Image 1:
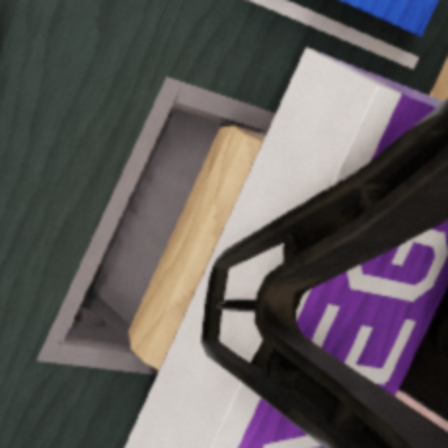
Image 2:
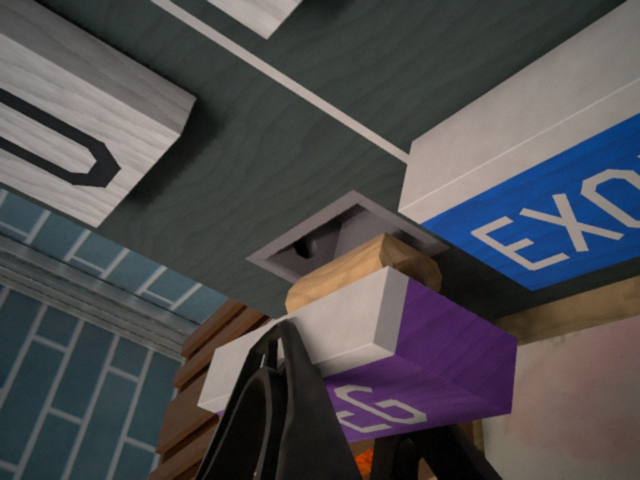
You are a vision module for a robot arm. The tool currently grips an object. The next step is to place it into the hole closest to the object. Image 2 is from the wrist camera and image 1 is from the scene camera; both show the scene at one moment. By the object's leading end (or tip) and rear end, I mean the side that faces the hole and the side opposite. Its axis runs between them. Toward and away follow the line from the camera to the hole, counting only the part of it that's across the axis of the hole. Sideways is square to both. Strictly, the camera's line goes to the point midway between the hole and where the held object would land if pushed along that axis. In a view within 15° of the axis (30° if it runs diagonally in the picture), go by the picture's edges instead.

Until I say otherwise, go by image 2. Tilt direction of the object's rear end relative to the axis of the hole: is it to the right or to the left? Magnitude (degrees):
0°
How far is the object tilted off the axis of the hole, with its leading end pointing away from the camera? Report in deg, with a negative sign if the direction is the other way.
1
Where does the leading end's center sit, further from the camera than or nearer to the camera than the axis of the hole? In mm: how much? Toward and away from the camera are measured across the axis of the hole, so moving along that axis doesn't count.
Further, 1.7 mm
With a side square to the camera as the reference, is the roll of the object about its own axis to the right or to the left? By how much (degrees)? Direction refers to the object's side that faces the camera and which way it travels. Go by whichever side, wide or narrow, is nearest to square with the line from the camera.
Right, 31°
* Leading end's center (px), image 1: (207, 237)
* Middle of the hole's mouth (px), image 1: (166, 234)
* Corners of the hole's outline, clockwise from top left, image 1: (174, 105), (262, 133), (158, 353), (65, 341)
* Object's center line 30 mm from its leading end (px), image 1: (320, 322)
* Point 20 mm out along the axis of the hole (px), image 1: (237, 292)
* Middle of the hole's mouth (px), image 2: (339, 253)
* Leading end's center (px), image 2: (363, 270)
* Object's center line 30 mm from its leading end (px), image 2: (337, 384)
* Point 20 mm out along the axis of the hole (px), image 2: (321, 326)
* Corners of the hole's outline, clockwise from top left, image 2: (263, 260), (356, 204), (426, 245), (325, 292)
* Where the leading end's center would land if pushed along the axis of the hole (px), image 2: (364, 262)
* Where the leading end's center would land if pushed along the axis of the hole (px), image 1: (199, 231)
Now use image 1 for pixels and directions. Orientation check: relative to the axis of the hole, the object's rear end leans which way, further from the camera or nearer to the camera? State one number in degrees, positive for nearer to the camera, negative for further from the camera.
1
